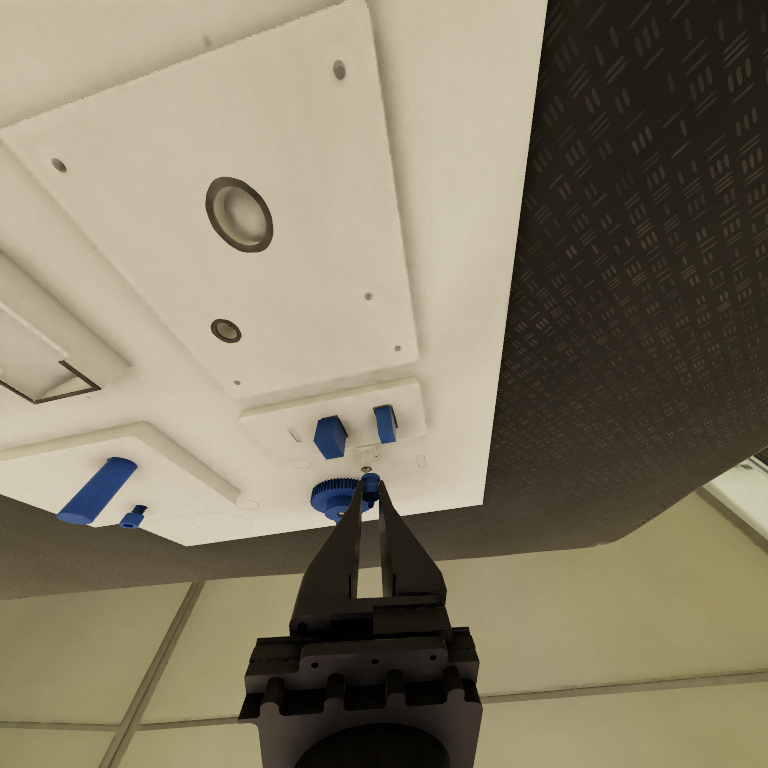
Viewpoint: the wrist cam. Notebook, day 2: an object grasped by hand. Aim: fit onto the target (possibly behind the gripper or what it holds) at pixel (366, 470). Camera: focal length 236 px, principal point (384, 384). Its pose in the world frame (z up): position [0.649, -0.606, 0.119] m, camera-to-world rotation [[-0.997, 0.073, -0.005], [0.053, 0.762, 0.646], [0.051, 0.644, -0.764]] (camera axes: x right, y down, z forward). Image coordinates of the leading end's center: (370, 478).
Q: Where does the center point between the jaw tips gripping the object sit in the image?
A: (371, 487)
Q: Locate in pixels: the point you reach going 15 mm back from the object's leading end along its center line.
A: (370, 497)
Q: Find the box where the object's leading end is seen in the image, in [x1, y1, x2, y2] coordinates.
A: [361, 472, 380, 484]
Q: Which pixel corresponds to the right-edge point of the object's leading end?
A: (380, 478)
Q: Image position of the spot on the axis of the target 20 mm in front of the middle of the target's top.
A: (366, 496)
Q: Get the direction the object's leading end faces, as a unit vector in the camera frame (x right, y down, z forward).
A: [-0.04, -0.54, 0.84]
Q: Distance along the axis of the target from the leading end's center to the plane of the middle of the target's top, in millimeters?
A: 5.4 mm
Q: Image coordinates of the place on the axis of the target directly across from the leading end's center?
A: (366, 476)
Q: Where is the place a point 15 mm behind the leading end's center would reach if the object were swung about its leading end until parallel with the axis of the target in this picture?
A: (370, 498)
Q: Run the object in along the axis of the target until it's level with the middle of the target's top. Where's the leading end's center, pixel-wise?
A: (370, 471)
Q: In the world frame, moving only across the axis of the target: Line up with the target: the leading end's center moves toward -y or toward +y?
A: -y
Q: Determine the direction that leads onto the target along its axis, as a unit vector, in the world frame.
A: [0.00, 0.00, -1.00]
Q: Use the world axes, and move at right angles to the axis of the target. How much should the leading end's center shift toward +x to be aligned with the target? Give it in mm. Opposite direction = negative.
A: +3.0
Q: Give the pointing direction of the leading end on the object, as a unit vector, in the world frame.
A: [0.00, 0.12, -0.99]
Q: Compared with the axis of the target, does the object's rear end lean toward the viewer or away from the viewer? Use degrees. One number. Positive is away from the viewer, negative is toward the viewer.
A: -7
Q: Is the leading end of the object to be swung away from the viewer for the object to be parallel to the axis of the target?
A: No
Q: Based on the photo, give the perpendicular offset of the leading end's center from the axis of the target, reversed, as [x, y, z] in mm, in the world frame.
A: [3.0, -2.7, 0.0]
